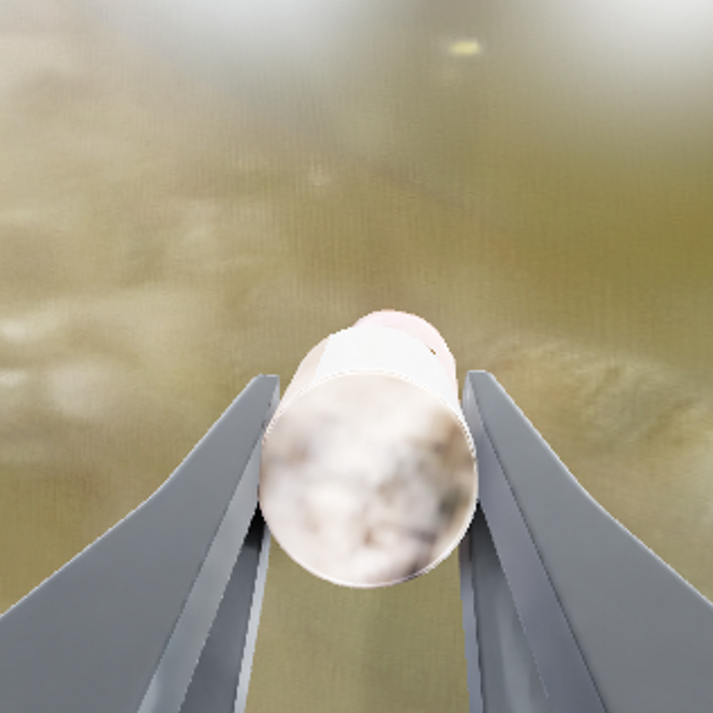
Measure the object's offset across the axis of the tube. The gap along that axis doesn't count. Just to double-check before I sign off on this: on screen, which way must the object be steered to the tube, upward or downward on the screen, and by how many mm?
Upward, 2.1 mm
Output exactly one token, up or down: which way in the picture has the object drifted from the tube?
down
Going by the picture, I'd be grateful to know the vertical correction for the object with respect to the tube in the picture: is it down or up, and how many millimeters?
Up, 2.1 mm
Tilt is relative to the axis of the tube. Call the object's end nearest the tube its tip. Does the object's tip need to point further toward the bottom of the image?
Yes
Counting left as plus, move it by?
-5.3 mm
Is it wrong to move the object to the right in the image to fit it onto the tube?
No
